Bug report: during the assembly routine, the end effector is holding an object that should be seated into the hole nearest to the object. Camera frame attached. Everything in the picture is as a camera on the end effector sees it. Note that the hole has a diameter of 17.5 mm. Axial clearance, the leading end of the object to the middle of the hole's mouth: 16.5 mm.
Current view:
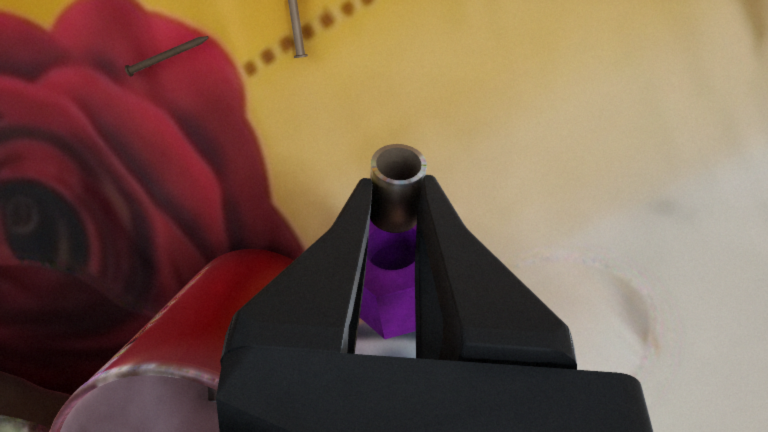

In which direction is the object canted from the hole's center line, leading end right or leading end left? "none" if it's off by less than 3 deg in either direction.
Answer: left
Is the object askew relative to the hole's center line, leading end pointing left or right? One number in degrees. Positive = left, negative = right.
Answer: +9
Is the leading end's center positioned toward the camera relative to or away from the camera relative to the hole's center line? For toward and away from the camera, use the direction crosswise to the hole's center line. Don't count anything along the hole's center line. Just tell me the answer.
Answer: toward
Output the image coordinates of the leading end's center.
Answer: [394, 212]
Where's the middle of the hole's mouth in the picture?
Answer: [393, 246]
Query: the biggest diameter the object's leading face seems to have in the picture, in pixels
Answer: 52 px
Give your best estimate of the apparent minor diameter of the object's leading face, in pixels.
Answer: 39 px
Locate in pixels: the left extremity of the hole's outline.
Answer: [364, 250]
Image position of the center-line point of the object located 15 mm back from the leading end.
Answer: [397, 176]
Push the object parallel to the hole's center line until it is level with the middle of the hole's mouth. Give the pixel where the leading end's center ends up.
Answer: [399, 246]
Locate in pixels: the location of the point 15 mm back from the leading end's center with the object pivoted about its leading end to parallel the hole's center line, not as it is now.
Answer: [389, 177]
